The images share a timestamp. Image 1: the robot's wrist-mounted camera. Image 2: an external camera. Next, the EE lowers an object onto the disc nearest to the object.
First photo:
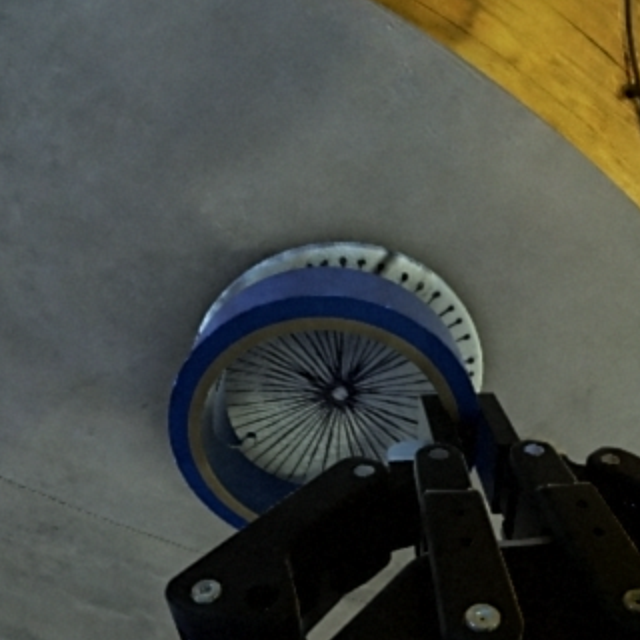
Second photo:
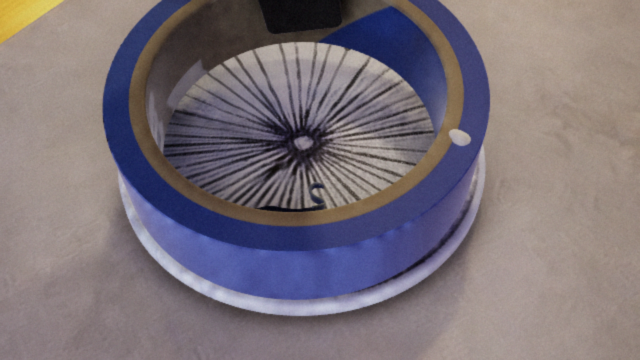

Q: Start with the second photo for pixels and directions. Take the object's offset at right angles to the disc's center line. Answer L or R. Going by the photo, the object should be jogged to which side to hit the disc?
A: R
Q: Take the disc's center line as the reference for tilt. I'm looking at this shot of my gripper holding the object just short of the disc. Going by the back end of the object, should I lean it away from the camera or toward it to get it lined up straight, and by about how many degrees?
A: Away from the camera, 6°
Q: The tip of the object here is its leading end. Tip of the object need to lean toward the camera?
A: Yes
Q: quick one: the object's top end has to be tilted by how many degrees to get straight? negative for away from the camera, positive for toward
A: -6°
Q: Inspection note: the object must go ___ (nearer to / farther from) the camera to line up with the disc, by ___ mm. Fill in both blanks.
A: Farther from, 5 mm
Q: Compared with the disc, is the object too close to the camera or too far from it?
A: Too close
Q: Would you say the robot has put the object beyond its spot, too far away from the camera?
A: No
